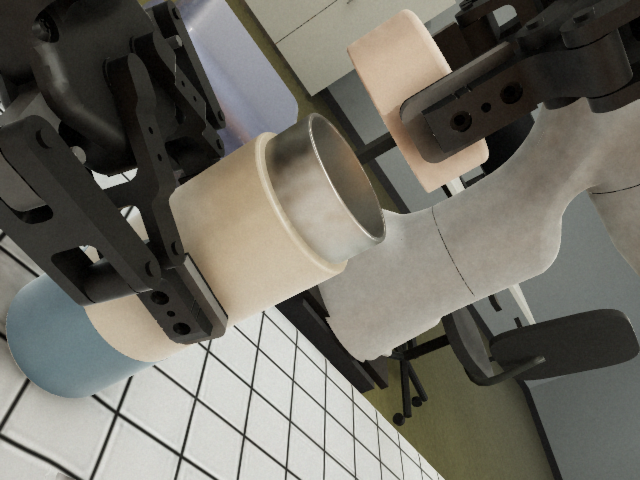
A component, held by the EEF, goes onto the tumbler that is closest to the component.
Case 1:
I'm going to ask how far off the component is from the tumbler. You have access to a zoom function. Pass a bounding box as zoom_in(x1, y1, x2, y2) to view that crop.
zoom_in(220, 0, 580, 360)
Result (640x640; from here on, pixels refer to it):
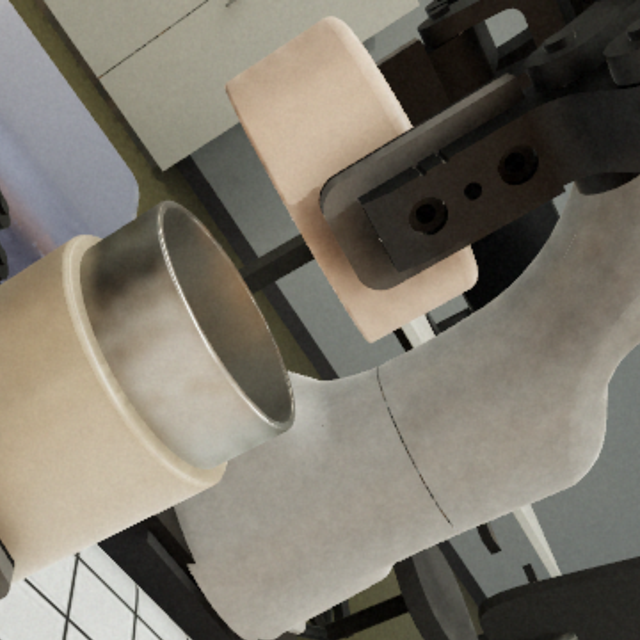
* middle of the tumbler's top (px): (232, 313)
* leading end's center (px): (298, 216)
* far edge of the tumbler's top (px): (254, 297)
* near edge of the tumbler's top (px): (202, 335)
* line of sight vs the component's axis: 88 deg
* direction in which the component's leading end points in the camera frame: [-0.84, 0.47, 0.26]
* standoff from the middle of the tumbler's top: 21.2 mm
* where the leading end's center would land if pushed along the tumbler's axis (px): (216, 265)
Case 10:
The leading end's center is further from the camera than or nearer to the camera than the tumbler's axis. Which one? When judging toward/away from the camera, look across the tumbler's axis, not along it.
further
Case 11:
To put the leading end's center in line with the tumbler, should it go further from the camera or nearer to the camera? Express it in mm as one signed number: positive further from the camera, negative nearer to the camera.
-9.7
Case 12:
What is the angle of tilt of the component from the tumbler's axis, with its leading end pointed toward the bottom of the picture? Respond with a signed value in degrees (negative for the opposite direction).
1
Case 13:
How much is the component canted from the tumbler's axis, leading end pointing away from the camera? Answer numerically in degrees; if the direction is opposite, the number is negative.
-5
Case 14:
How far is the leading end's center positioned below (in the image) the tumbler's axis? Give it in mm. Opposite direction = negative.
-11.0
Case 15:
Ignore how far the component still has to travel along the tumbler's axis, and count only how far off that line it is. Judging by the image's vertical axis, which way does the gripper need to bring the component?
Down
